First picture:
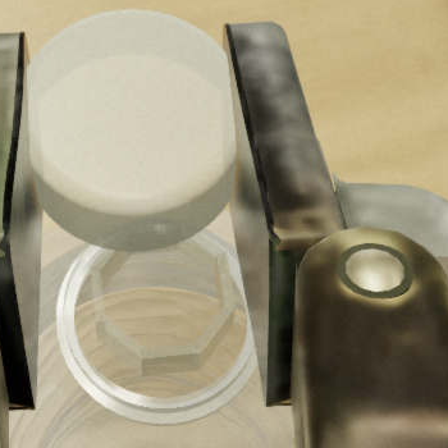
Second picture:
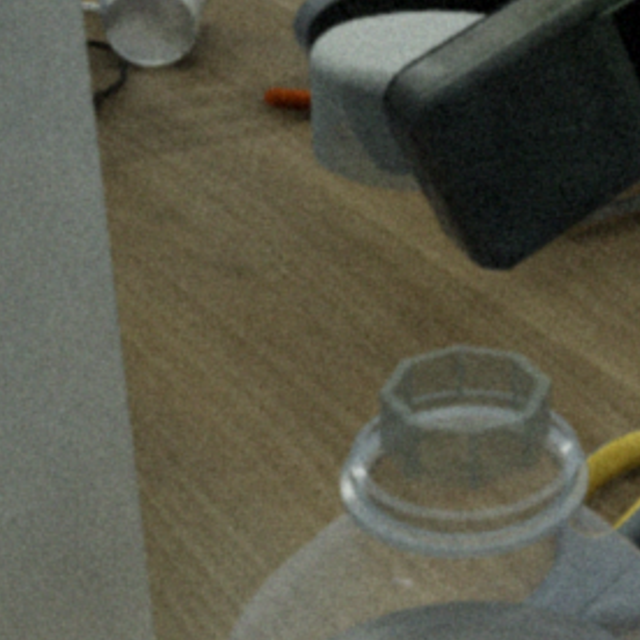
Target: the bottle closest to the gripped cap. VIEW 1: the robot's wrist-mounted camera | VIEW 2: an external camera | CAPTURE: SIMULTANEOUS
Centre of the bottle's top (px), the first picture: (161, 286)
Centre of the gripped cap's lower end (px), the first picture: (132, 148)
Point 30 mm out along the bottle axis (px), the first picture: (163, 194)
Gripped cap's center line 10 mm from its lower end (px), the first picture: (130, 106)
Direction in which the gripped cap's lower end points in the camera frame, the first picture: [0.07, 0.56, 0.82]
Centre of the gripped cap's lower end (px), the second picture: (437, 144)
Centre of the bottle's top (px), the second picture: (466, 386)
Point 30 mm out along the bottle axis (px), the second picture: (467, 151)
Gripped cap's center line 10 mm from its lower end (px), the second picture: (436, 53)
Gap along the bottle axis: 32.6 mm
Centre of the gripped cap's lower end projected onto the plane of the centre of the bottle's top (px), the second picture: (438, 409)
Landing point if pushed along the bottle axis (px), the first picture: (136, 253)
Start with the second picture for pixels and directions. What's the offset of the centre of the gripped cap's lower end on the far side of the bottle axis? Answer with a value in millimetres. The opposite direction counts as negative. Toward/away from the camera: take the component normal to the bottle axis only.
-4.9
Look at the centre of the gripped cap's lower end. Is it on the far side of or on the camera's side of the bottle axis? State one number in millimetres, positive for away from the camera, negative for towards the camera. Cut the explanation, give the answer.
-4.9
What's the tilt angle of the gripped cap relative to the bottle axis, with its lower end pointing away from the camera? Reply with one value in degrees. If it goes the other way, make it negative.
1
